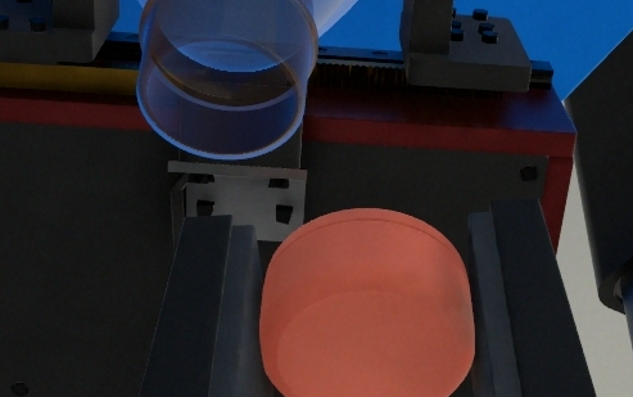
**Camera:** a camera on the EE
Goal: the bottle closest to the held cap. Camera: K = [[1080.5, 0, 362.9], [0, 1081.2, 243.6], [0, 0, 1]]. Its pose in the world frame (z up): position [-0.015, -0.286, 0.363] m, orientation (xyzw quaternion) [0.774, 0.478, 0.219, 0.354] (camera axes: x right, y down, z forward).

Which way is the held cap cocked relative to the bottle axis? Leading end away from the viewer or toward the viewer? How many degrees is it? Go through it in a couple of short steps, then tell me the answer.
If it were straight, the held cap would be seen about 51° from end-on
It's seen about 41° from end-on
Its tail end leans 51 - 41 = 10° toward the viewer, so its leading end points away from the viewer
Answer: Away, 10 degrees
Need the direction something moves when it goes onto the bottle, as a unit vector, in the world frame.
[0.00, 0.00, -1.00]
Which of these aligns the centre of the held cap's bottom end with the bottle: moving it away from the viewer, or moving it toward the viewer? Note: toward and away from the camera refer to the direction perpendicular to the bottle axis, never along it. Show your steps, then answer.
Leading end at (366, 286), bottle at (221, 100)
Gap along the axis ≈ 24.4 mm
Pushed straight on, it lands at (366, 167)
Its miss has a component of 57.6 px away from the viewer
Scale that way ≈ 4.67 px/mm
Offset = 57.6 / 4.67 = 12.3 mm
Answer: Toward
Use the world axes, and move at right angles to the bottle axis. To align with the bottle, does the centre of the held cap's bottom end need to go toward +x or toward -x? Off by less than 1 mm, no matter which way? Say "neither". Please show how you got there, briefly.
Move to the right ≈ -23.1 mm, along [0.53, 0.85, 0.00]
Move away from the viewer ≈ -12.3 mm, along [0.85, -0.53, 0.00]
x: -23.1 × 0.53 + -12.3 × 0.85 = -22.7 mm
Answer: -x
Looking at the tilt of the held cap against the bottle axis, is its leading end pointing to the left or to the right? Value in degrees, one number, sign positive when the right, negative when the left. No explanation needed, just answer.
1
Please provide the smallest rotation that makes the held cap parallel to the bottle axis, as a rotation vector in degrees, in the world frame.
[5, 9, 0]
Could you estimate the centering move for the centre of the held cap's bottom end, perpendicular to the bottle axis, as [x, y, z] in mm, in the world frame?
[-22.6, -13.1, 0.0]
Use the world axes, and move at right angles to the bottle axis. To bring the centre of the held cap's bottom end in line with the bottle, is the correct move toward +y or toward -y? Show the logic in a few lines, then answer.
Move to the right ≈ -23.1 mm, along [0.53, 0.85, 0.00]
Move away from the viewer ≈ -12.3 mm, along [0.85, -0.53, 0.00]
y: -23.1 × 0.85 + -12.3 × -0.53 = -13.1 mm
Answer: -y
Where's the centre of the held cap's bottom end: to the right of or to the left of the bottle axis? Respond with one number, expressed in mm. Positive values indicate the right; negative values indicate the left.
23.1
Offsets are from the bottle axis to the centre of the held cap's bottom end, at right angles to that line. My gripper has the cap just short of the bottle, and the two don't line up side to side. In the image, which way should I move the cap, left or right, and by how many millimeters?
Left, 23.1 mm
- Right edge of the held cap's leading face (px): (466, 292)
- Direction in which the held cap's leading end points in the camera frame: [0.00, -0.63, 0.78]
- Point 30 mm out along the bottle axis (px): (201, 251)
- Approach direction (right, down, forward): [0.00, -0.76, 0.65]
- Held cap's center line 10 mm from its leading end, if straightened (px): (366, 341)
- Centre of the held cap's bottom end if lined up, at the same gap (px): (205, 220)
